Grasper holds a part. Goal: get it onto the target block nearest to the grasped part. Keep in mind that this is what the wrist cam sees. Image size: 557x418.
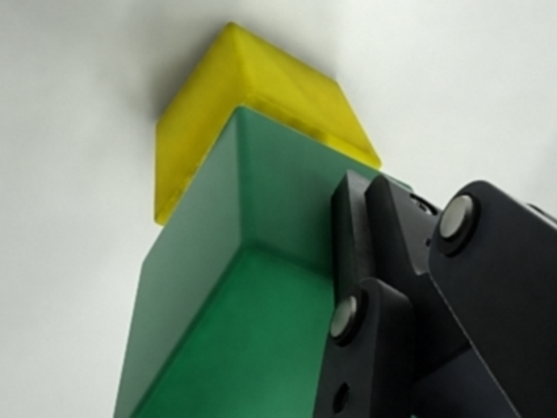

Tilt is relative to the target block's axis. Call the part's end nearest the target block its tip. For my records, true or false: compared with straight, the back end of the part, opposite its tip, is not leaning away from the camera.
True
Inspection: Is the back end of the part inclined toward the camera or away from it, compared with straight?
The back end is inclined 8° toward the camera.
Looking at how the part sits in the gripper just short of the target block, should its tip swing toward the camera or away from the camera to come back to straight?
Its tip should swing 8° toward the camera.
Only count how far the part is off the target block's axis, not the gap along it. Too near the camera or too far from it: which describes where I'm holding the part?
Too near the camera.
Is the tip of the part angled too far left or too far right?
Too far right
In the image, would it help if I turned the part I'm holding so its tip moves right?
No
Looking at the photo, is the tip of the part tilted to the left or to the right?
To the right.
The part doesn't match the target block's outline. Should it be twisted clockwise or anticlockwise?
clockwise
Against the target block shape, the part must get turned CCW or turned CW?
CW
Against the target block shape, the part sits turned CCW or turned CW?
CCW
